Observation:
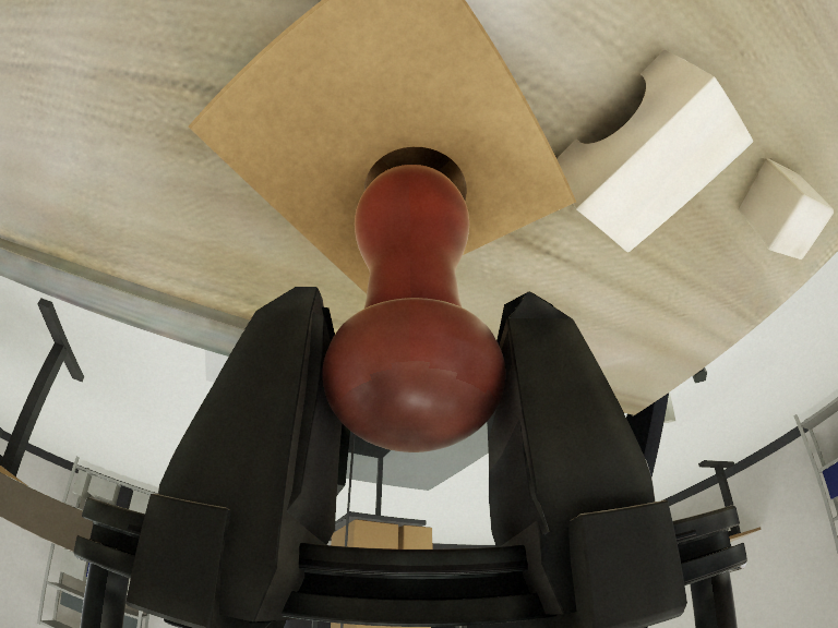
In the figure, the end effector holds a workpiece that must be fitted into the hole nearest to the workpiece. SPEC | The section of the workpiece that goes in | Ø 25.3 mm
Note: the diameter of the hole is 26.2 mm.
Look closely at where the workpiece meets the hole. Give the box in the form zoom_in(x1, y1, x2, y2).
zoom_in(170, 30, 630, 490)
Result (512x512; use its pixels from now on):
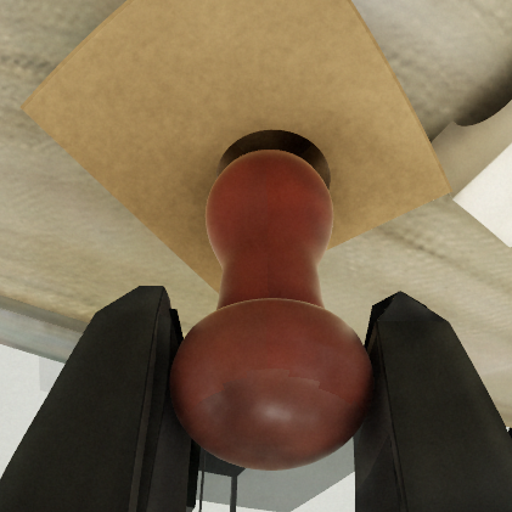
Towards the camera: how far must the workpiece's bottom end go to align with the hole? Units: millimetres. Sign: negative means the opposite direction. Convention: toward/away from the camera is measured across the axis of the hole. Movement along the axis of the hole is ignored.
-2
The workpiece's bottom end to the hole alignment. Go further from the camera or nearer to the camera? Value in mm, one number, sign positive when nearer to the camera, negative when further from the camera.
-2
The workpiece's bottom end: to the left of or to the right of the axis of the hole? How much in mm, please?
Left, 1 mm
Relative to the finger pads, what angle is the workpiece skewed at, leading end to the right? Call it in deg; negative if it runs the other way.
-1
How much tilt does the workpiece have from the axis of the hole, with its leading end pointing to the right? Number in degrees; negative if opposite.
-1
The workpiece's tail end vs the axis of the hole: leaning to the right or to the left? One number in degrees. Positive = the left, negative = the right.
-1
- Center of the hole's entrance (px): (273, 181)
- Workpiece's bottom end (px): (269, 196)
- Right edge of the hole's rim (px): (330, 182)
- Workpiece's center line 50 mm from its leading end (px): (272, 405)
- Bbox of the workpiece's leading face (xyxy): [213, 147, 324, 239]
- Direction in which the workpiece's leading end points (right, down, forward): [-0.02, -0.74, 0.67]
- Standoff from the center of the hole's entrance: 9 mm
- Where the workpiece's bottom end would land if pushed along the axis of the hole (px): (269, 174)
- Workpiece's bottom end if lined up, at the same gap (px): (272, 203)
